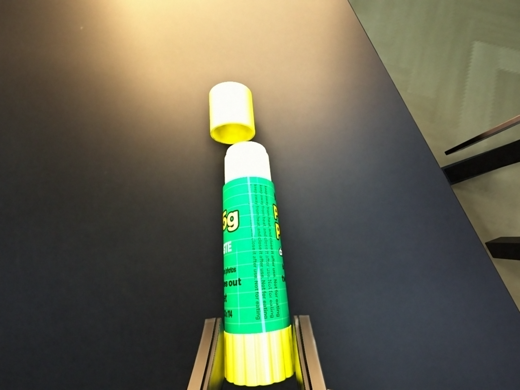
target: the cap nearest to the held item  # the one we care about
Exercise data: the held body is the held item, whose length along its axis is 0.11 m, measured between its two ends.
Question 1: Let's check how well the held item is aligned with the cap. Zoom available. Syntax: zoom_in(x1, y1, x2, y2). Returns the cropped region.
zoom_in(60, 0, 370, 310)
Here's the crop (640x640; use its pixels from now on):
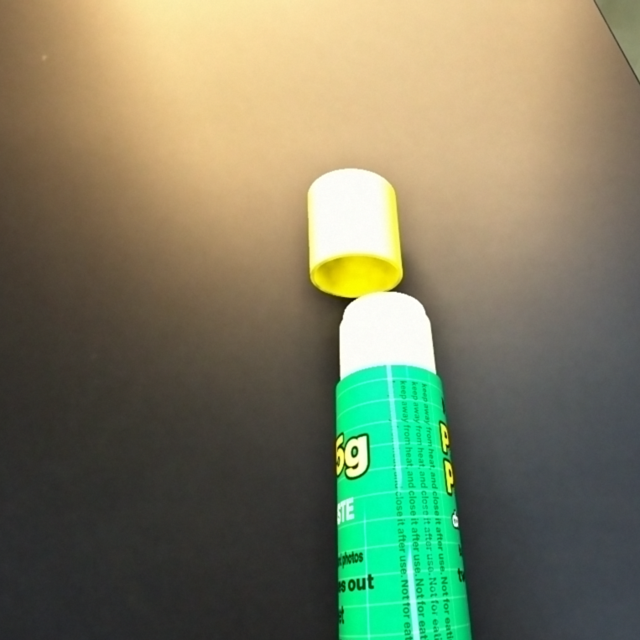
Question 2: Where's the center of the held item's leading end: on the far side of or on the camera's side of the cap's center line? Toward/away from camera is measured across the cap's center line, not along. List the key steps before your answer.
Leading end at (384, 316), cap at (357, 277)
Gap along the axis ≈ 17.8 mm
Pushed straight in, it lands at (380, 262)
Its miss has a component of 14.5 px towards the camera
Scale that way ≈ 1.55 px/mm
Offset = 14.5 / 1.55 = 9.4 mm
Final answer: camera's side
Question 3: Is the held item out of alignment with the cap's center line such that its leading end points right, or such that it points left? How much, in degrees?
1 deg right
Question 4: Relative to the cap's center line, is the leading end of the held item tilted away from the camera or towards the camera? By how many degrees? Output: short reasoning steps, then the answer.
If it were straight, the held item would be seen about 67° from end-on
It's seen about 55° from end-on
Its tail end leans 67 - 55 = 12° towards the camera, so its leading end points away from the camera
Final answer: 12 deg away
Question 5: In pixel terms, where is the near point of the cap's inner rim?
(354, 255)
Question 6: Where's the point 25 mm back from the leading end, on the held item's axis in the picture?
(389, 390)
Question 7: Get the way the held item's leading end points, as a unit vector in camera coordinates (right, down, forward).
[-0.08, -0.91, 0.40]
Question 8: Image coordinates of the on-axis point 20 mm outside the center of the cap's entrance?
(360, 335)
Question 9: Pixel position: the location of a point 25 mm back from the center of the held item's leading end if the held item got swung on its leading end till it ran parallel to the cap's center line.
(390, 396)
